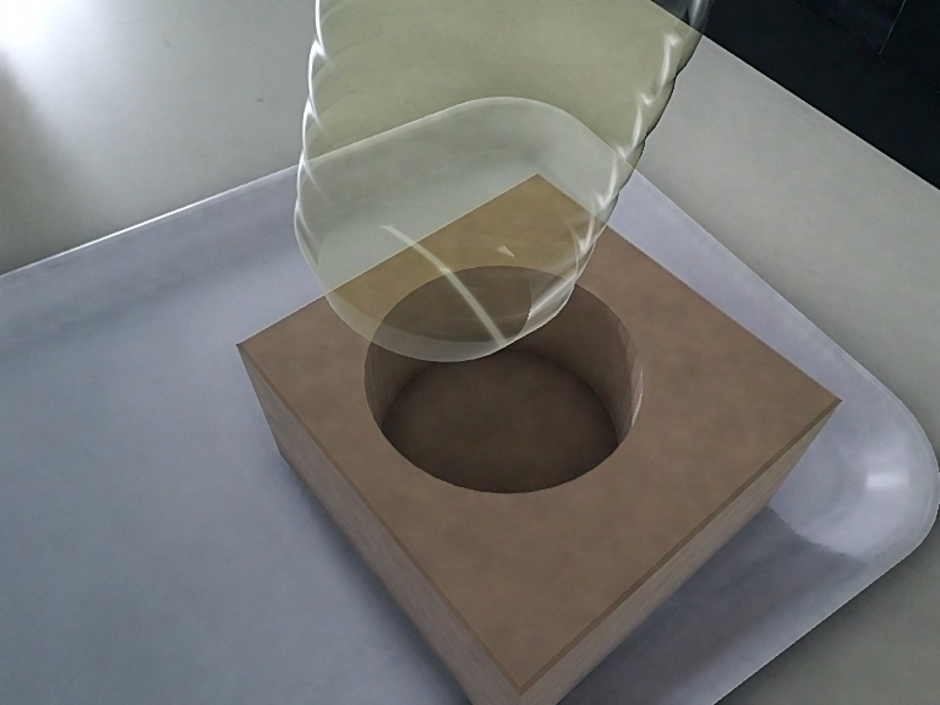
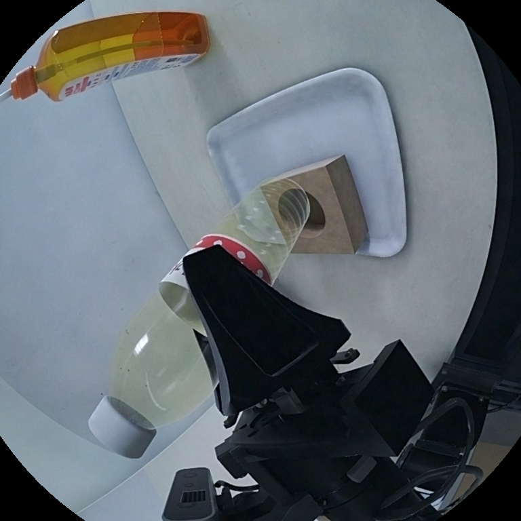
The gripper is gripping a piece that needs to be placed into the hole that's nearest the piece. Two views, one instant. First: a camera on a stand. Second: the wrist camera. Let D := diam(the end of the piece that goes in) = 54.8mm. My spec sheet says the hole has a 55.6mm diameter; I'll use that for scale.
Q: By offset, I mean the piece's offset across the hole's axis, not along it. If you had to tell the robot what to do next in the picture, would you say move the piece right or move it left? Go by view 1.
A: I'd say move it right.

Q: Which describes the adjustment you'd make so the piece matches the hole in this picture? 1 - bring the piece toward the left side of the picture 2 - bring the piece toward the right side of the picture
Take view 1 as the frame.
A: 2

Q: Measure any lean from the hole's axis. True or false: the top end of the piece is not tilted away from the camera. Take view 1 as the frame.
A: False

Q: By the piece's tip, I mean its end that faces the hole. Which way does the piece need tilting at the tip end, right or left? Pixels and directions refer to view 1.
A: Right

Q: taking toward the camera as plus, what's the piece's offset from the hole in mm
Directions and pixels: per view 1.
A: -15.5 mm

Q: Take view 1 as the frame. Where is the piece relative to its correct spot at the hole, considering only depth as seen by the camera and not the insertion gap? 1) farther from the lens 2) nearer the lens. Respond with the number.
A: 1

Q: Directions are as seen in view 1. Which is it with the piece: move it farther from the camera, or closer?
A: Move it closer to the camera, 15.5 mm.
